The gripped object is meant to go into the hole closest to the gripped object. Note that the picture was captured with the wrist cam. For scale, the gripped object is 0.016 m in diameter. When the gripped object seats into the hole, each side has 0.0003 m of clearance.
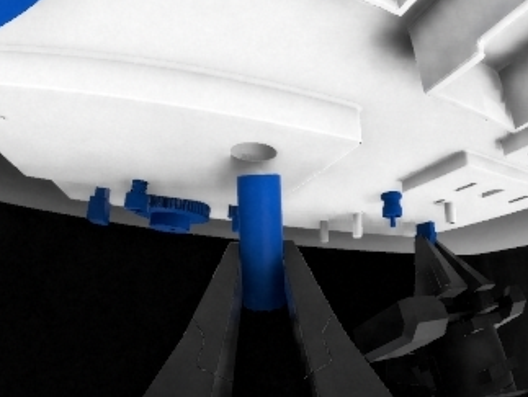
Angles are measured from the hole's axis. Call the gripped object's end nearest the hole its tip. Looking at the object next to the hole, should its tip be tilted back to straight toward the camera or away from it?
Its tip should be tilted back away from the camera.

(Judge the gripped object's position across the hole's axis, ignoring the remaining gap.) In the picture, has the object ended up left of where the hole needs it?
No

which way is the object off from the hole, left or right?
right

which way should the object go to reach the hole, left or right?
left

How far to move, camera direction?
4.1 mm toward the camera.

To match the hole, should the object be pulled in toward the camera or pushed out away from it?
Pulled in

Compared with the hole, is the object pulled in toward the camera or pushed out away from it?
Pushed out

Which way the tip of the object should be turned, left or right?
It should be turned to the right.

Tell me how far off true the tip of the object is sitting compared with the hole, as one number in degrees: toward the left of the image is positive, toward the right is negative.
6°

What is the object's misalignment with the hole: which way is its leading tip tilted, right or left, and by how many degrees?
Left, 6 degrees
